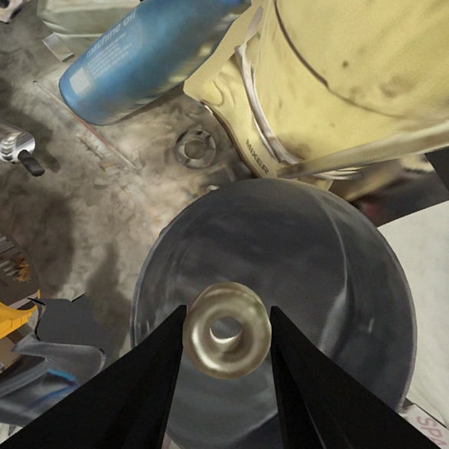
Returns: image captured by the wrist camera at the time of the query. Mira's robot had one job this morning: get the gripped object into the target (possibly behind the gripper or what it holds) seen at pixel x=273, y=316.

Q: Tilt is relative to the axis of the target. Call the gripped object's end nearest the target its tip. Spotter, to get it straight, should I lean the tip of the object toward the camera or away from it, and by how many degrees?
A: Away from the camera, 10°

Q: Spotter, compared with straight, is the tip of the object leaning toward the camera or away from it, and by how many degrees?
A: Toward the camera, 10°

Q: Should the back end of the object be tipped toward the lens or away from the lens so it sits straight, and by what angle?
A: Toward the lens, 10°

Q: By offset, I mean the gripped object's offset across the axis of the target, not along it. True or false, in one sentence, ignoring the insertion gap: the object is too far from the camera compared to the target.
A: False, it is not too far from the camera.

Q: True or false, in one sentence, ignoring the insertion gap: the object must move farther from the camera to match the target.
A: True, it must move farther from the camera.

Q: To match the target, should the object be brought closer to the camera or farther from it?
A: Farther

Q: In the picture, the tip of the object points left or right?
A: right

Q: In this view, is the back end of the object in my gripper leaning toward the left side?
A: Yes

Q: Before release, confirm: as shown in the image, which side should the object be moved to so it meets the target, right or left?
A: Right

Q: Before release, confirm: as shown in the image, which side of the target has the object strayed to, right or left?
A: Left
